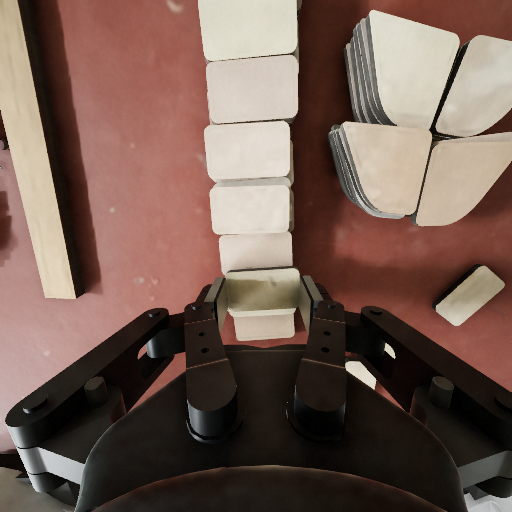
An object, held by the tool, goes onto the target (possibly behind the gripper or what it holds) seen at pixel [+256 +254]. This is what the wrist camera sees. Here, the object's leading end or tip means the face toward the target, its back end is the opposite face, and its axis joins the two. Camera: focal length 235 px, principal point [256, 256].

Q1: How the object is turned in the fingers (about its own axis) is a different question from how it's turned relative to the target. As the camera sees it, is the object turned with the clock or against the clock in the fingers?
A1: against

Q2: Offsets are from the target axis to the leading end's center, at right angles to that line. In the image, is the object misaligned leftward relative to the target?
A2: No

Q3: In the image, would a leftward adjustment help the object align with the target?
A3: Yes

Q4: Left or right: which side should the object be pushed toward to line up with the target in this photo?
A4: left

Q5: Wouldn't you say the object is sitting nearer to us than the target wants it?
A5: No

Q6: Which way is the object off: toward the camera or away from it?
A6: Away from the camera, 21.8 mm.

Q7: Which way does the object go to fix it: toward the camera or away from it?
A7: Toward the camera, 21.8 mm.
